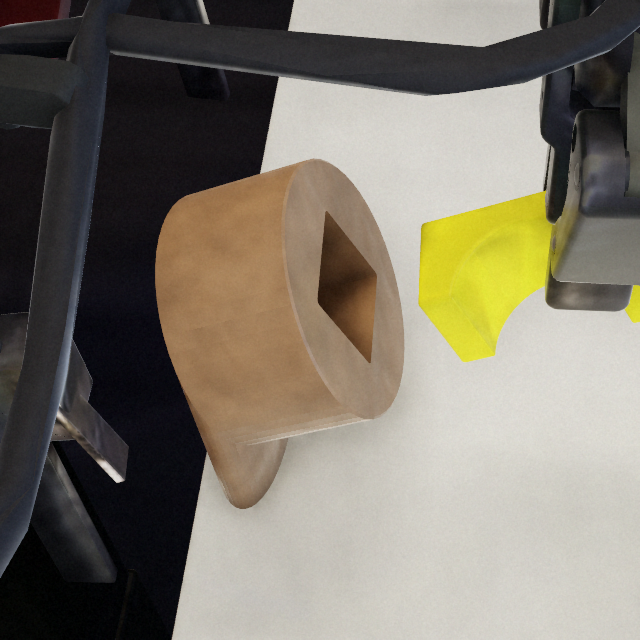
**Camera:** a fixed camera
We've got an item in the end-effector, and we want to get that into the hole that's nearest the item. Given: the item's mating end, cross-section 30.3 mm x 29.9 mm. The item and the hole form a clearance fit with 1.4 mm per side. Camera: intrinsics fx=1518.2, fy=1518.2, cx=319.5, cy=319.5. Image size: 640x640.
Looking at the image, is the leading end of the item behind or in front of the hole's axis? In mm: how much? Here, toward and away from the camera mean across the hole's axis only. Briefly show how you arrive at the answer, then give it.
Leading end at (440, 293), hole at (348, 287)
Gap along the axis ≈ 23.3 mm
Pushed straight in, it lands at (366, 312)
Its miss has a component of 11.7 px away from the viewer
Scale that way ≈ 1.38 px/mm
Offset = 11.7 / 1.38 = 8.5 mm
Final answer: behind, 8.5 mm
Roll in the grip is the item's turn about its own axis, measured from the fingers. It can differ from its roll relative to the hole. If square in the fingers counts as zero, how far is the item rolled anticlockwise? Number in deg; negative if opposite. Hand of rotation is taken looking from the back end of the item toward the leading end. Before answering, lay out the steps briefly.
Across its leading end, its midline runs from (439, 336) to (442, 253)
Square in the fingers, that would run from (439, 336) to (442, 253)
So it's rolled about 0°
Final answer: 0
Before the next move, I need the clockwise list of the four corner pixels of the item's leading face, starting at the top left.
(419, 222), (463, 282), (461, 365), (416, 306)
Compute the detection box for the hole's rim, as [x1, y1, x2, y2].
[317, 208, 377, 366]
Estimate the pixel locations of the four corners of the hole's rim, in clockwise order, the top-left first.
(325, 208), (377, 274), (371, 366), (317, 302)
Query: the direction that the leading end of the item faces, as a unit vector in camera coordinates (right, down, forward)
[-0.88, 0.23, 0.42]
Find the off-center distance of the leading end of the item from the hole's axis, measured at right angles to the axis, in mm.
11.7 mm
